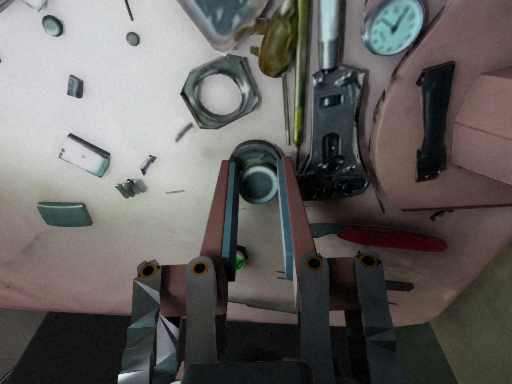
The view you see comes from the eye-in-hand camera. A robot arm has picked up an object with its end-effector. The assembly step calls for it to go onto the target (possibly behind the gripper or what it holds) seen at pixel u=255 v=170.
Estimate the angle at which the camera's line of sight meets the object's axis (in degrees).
15
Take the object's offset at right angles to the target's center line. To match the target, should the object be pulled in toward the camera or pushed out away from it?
Pulled in
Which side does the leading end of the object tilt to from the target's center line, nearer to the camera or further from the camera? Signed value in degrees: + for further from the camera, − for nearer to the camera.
22
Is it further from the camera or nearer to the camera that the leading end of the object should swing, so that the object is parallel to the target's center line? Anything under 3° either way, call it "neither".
nearer
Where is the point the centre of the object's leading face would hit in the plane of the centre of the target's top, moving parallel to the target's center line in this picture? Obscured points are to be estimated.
(258, 176)
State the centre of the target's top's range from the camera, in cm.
17.3 cm
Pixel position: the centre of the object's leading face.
(258, 183)
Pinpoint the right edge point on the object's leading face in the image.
(279, 184)
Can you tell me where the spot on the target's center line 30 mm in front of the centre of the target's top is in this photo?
(254, 204)
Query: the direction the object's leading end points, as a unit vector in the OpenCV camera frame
[0.02, -0.29, 0.96]
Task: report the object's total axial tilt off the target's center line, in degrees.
22
